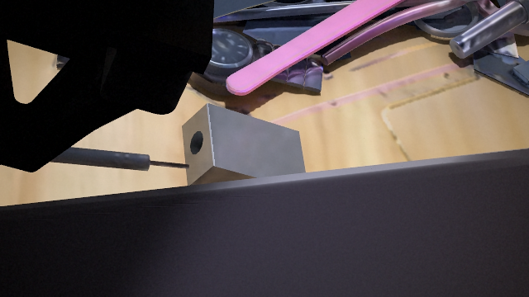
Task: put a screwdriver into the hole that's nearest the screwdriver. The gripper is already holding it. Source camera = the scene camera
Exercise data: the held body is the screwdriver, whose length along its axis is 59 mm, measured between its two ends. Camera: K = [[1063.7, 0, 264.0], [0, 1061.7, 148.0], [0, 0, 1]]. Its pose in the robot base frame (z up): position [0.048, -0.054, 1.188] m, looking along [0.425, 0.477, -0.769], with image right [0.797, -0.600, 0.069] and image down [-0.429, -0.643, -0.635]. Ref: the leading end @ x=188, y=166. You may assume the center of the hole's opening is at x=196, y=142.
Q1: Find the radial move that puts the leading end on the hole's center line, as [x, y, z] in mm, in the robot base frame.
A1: [5.4, 5.3, 4.4]

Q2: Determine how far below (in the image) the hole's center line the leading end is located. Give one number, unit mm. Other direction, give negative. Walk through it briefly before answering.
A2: Leading end at x=188, y=166, hole at x=196, y=142
Gap along the axis ≈ 1.4 mm
Pushed straight in, it lands at x=192, y=167
Its miss has a component of 25.1 px toward the bottom of the picture
Scale that way ≈ 2.93 px/mm
Offset = 25.1 / 2.93 = 8.6 mm
Answer: 8.6

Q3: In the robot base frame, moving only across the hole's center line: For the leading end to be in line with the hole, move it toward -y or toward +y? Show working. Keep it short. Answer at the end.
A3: Move toward the bottom of the picture ≈ -8.6 mm, along [-0.63, -0.47, -0.61]
Move away from the viewer ≈ 1.5 mm, along [-0.03, 0.80, -0.59]
y: -8.6 × -0.47 + 1.5 × 0.8 = 5.2 mm
Answer: +y

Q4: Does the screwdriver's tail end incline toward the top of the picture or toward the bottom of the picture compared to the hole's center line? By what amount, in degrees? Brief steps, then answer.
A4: Leading end at x=188, y=166
30 mm back along its center line: x=102, y=158
If it were straight, that would be at x=111, y=146
The difference has a component of 14.6 px toward the bottom of the picture
At about 3.06 px/mm, that's 14.6 / 3.06 = 4.8 mm
Its tail end leans asin(4.8 / 30) = 9° that way, so its leading end points toward the top of the picture
Answer: down, 9 degrees

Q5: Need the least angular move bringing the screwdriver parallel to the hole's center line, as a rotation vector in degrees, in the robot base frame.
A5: [7, 13, 2]

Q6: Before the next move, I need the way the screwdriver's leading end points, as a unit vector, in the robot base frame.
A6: [0.85, -0.43, -0.29]

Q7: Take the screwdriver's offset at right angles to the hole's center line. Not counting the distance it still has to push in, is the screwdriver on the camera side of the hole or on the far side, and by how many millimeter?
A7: On the camera side, 1.5 mm.

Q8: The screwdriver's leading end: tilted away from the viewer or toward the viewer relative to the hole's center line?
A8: toward

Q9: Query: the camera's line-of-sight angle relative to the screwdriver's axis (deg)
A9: 72 degrees

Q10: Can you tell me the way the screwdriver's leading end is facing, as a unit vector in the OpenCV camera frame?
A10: [0.92, 0.10, 0.38]

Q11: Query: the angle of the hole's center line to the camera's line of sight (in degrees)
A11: 60 degrees
